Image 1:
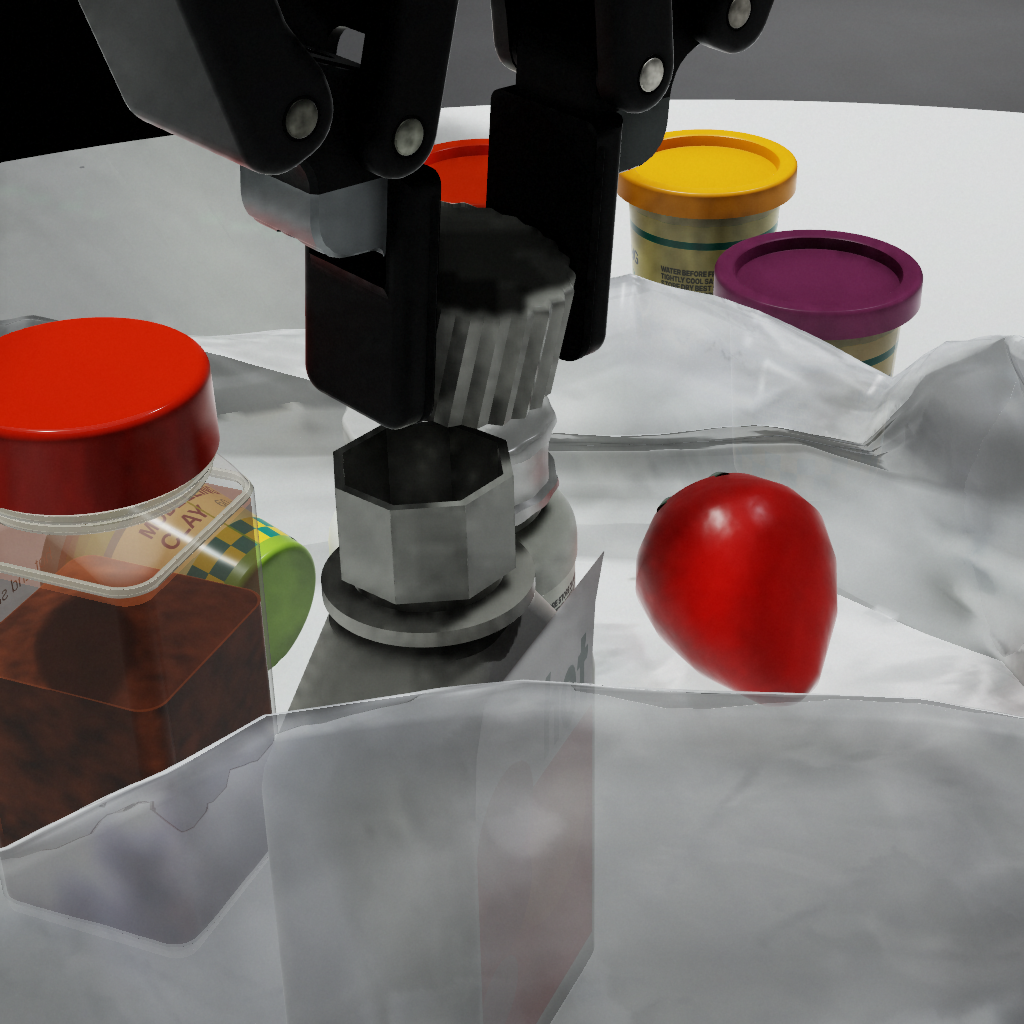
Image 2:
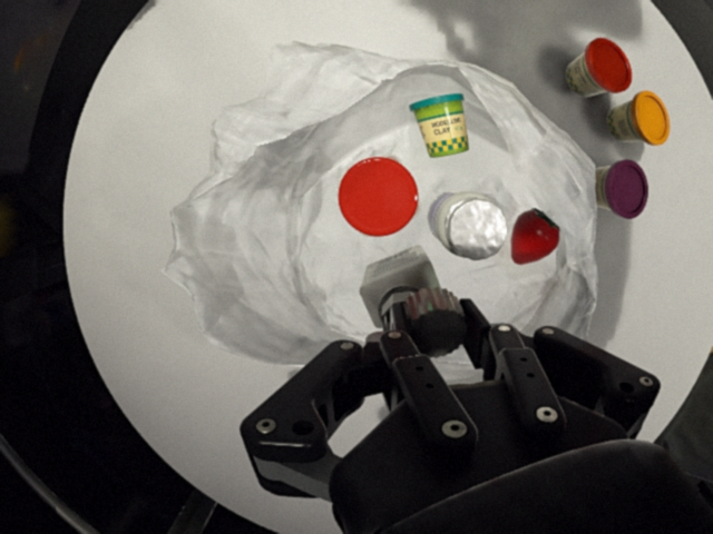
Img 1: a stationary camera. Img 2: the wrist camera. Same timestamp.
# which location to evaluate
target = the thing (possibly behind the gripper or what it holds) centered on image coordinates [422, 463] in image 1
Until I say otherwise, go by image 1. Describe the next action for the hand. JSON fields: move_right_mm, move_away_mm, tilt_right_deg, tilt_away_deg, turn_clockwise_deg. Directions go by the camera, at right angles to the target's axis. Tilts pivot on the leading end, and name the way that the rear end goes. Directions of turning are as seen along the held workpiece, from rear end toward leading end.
{"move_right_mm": -3.9, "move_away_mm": -15.6, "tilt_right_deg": -12, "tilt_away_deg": 7, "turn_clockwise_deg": 0}
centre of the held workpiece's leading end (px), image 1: [444, 363]
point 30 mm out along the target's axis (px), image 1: [413, 273]
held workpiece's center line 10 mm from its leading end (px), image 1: [456, 307]
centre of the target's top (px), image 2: [405, 322]
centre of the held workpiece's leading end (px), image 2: [430, 312]
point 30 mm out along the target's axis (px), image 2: [407, 348]
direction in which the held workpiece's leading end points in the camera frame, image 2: [0.02, -0.46, 0.89]
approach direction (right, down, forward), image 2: [0.10, -0.25, 0.96]
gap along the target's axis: 8 mm
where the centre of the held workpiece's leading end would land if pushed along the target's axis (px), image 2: [428, 307]
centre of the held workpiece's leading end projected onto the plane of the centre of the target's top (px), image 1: [446, 412]
